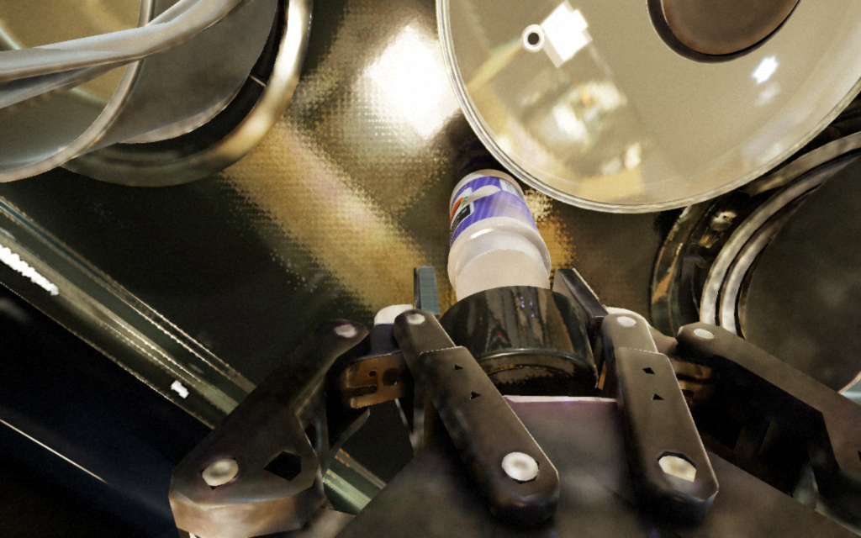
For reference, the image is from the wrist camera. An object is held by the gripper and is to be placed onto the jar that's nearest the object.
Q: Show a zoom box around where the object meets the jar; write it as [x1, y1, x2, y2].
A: [260, 140, 590, 470]
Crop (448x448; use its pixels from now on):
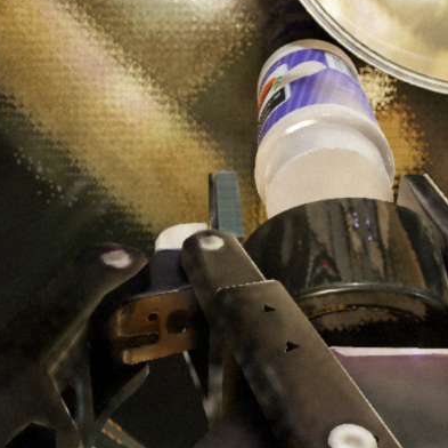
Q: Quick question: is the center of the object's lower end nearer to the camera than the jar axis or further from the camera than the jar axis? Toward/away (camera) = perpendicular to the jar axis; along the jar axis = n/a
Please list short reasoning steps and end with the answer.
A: Leading end at (337, 257), jar at (329, 205)
Gap along the axis ≈ 44.1 mm
Pushed straight on, it lands at (322, 168)
Its miss has a component of 37.5 px nearer to the camera
Scale that way ≈ 2.97 px/mm
Offset = 37.5 / 2.97 = 12.6 mm
=> nearer
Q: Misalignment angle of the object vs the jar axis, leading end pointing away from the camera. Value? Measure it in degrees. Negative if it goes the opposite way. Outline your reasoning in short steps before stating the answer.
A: Leading end at (337, 257)
20 mm back along its center line: (349, 339)
If it were straight, that would be at (347, 316)
The difference has a component of 28.4 px further from the camera
At about 3.83 px/mm, that's 28.4 / 3.83 = 7.4 mm
Its rear end leans asin(7.4 / 20) = 22° that way, so its leading end points nearer to the camera
=> -22
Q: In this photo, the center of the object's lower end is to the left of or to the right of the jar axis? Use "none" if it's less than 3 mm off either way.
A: none
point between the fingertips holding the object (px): (313, 204)
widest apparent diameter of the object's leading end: 198 px
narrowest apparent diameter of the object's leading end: 107 px
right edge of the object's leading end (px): (438, 244)
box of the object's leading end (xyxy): [241, 196, 436, 305]
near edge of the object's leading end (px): (326, 198)
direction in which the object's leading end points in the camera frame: [-0.01, -0.76, 0.65]
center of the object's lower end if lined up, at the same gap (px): (345, 300)
